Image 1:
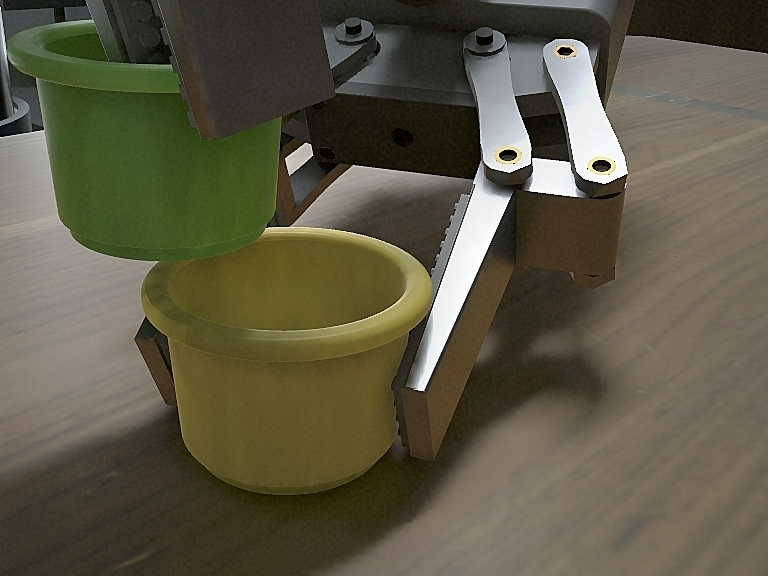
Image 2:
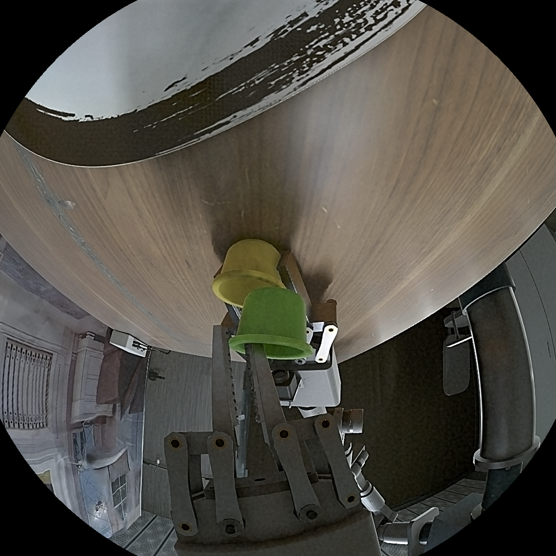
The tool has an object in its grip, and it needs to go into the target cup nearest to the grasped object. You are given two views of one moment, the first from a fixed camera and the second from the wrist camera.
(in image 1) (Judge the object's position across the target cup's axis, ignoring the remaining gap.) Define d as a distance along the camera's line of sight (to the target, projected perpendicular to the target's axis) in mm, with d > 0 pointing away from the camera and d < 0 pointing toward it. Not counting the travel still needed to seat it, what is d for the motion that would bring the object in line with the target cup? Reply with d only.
-7

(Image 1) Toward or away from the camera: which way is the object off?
Away from the camera

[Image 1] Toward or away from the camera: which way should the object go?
Toward the camera

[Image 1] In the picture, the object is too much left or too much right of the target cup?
Too much left
